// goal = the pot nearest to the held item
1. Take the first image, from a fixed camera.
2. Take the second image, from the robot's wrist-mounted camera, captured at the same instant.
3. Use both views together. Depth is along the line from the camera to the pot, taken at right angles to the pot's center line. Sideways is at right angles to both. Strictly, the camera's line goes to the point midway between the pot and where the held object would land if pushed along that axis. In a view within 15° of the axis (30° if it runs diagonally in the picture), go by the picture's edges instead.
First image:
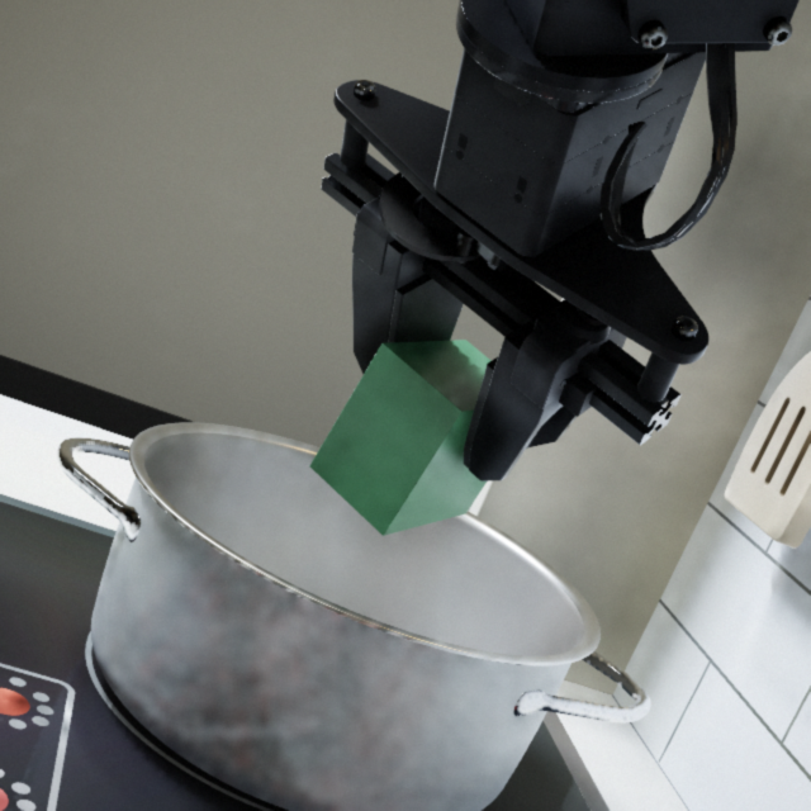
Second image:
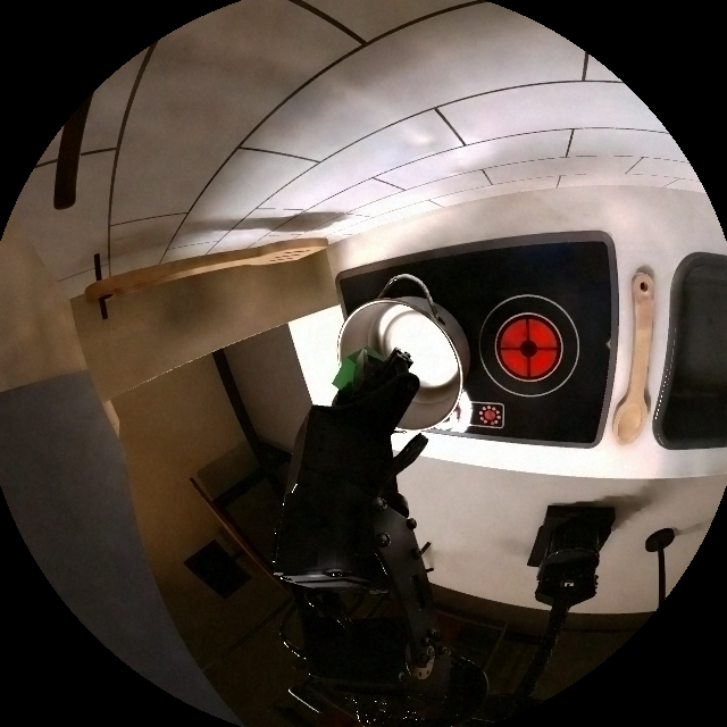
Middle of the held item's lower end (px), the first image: [390, 491]
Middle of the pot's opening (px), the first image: [370, 529]
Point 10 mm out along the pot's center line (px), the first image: [386, 492]
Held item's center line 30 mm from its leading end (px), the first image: [450, 394]
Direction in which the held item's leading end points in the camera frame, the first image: [-0.49, 0.79, 0.37]
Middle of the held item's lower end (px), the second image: [378, 371]
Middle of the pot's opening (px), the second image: [392, 370]
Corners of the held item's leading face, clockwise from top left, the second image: [367, 345], [405, 373], [389, 396], [353, 368]
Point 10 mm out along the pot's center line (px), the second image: [386, 375]
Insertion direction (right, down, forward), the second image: [0.58, -0.37, 0.73]
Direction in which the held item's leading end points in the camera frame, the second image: [0.41, -0.28, 0.87]
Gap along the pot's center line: 8.5 mm
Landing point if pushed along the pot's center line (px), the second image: [383, 367]
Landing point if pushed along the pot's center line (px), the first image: [377, 521]
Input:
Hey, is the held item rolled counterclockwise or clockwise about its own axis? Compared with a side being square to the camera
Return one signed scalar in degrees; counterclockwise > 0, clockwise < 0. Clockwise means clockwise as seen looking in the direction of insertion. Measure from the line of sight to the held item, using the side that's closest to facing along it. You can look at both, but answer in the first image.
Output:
-24
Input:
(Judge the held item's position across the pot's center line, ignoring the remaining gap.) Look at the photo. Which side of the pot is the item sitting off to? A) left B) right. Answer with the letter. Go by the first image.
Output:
B
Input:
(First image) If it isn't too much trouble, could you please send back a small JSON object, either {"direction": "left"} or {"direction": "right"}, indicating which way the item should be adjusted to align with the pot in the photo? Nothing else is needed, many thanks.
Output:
{"direction": "left"}
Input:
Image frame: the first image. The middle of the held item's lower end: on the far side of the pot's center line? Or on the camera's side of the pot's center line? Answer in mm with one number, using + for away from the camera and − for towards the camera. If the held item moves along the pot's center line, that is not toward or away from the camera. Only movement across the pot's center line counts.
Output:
8.5
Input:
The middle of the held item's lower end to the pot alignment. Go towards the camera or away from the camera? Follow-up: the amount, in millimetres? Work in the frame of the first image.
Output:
Towards, 8.5 mm
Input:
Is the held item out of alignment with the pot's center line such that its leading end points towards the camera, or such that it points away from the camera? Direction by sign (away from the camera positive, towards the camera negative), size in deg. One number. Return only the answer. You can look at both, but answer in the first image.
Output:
11
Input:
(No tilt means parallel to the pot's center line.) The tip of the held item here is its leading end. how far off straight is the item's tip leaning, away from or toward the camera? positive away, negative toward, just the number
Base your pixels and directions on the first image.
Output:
+11°
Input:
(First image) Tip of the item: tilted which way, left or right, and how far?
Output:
8° to the left
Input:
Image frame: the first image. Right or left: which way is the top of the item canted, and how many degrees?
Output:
Right, 8 degrees
